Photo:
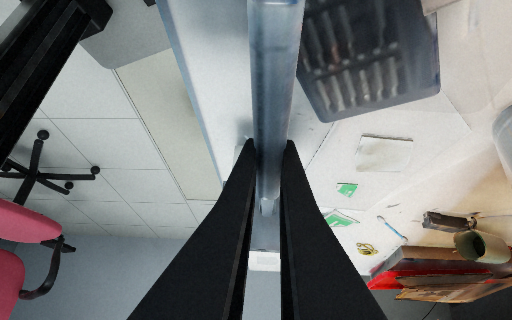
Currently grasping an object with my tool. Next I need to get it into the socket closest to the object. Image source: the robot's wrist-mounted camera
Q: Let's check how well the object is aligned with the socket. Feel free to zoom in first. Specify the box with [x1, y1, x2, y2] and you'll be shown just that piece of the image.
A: [220, 160, 320, 260]
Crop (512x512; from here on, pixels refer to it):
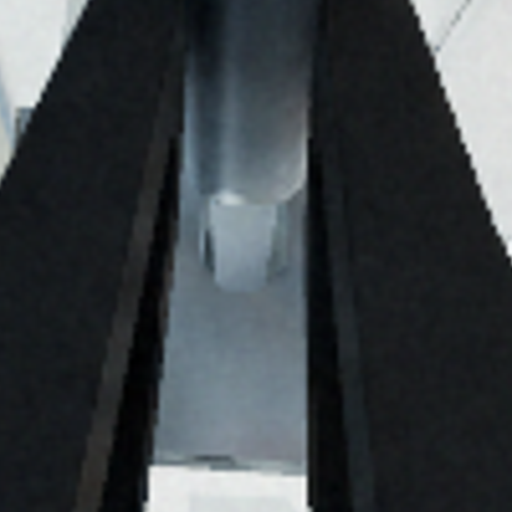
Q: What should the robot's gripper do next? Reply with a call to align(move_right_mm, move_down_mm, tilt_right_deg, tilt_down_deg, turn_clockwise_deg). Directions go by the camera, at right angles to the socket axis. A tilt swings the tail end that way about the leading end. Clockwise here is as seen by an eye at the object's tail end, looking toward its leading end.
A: align(0.3, -6.0, -2, 10, 0)
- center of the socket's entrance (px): (244, 233)
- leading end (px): (240, 269)
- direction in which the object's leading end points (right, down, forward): [0.02, 0.47, 0.88]
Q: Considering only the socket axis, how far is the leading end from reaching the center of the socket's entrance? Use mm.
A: Unclear from nearly end-on: probably 3 to 23 mm. A side view would help.
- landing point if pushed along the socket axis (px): (241, 287)
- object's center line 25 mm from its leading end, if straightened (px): (237, 226)
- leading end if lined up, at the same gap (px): (243, 212)
